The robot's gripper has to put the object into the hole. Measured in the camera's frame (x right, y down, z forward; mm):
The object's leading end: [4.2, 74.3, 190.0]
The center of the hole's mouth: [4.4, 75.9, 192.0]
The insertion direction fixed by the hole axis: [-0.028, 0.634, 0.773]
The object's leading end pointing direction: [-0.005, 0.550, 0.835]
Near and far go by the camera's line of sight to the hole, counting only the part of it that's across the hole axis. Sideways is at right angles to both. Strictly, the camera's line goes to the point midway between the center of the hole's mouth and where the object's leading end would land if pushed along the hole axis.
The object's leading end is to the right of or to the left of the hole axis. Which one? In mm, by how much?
0.3 mm left
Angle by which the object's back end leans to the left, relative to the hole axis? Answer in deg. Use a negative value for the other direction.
0
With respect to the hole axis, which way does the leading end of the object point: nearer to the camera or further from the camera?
Further
